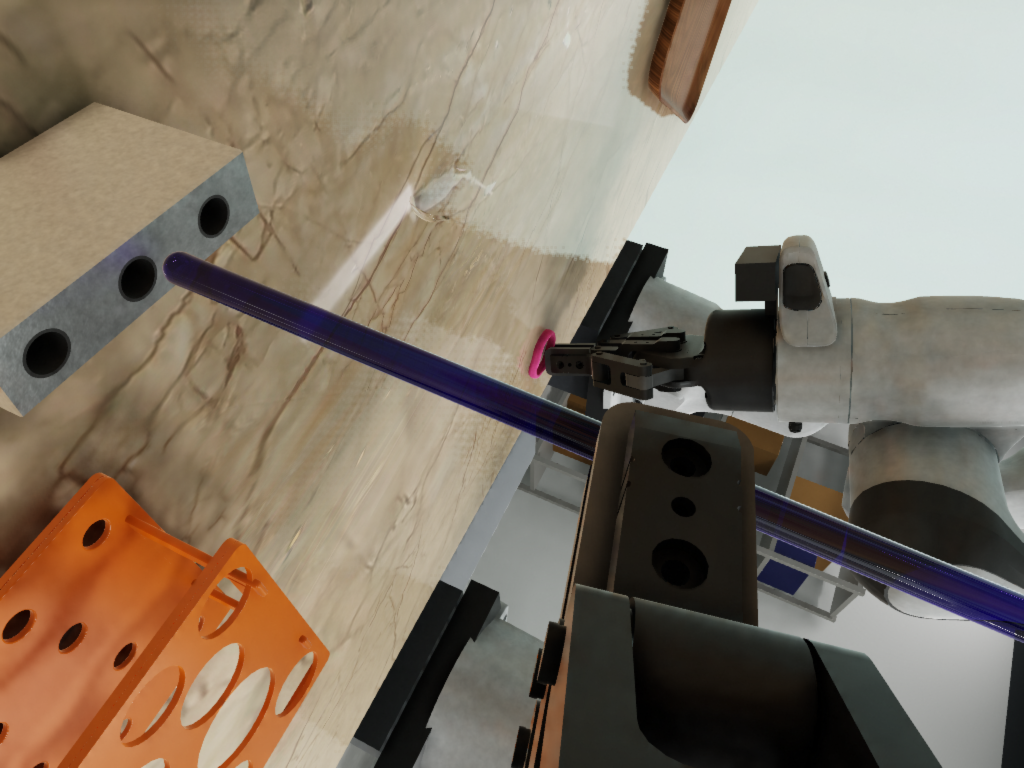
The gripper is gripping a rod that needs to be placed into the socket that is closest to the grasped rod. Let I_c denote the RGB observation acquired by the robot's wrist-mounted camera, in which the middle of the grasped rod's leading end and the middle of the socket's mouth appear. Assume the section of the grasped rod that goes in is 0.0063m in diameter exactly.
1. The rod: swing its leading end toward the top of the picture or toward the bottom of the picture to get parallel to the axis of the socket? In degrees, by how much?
Down, 1°

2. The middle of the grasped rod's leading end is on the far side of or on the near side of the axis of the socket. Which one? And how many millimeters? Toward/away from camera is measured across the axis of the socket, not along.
Far side, 3 mm

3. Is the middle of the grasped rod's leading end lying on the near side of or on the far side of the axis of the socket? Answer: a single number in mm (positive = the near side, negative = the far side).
-3

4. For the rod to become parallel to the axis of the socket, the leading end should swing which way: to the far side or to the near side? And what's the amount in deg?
Far side, 1°
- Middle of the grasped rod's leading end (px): (168, 263)
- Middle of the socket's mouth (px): (138, 278)
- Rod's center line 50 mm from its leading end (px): (398, 358)
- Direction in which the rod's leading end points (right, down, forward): [-0.90, -0.36, 0.25]
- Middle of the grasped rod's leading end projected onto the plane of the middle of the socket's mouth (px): (158, 259)
